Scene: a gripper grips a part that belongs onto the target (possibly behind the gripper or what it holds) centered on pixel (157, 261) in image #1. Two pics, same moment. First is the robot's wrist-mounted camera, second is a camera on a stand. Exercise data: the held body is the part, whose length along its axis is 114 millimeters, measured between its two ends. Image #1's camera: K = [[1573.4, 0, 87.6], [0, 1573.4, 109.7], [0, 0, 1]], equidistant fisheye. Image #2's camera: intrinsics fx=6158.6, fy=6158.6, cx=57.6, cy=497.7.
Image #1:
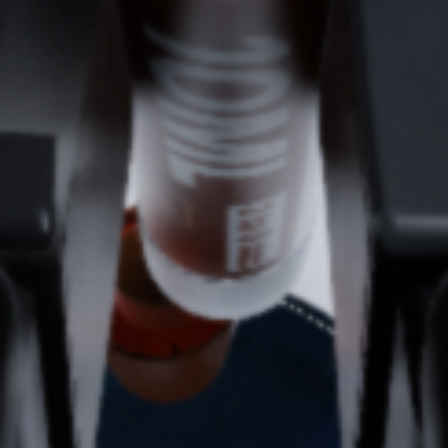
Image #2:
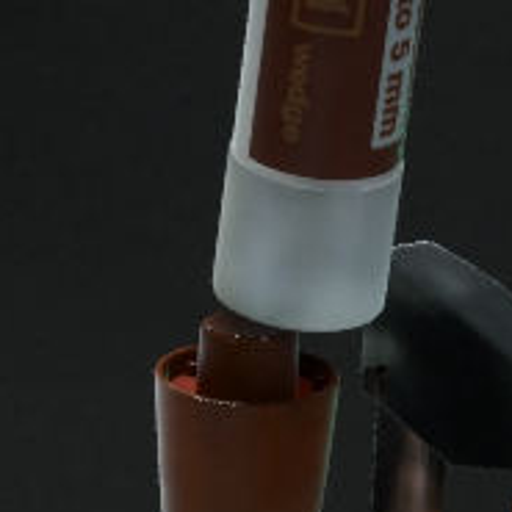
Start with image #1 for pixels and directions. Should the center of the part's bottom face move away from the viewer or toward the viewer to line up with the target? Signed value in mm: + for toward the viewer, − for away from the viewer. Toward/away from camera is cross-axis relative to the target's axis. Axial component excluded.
1.7

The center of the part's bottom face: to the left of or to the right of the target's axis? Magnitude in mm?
right, 7.5 mm

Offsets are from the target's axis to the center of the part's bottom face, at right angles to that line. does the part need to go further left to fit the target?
yes

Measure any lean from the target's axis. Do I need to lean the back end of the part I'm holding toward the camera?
No.
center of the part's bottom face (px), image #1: (227, 239)
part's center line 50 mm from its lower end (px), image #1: (227, 63)
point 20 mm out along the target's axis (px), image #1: (149, 183)
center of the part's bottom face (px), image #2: (298, 295)
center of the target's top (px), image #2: (249, 322)
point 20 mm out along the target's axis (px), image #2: (258, 135)
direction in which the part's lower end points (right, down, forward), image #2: [-0.10, 0.89, 0.45]
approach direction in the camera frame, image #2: [-0.03, 0.93, 0.36]
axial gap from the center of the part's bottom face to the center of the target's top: 1.1 mm
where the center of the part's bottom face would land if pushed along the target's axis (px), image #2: (297, 305)
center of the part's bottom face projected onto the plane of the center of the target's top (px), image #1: (227, 243)

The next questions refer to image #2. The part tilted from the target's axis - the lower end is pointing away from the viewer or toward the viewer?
away
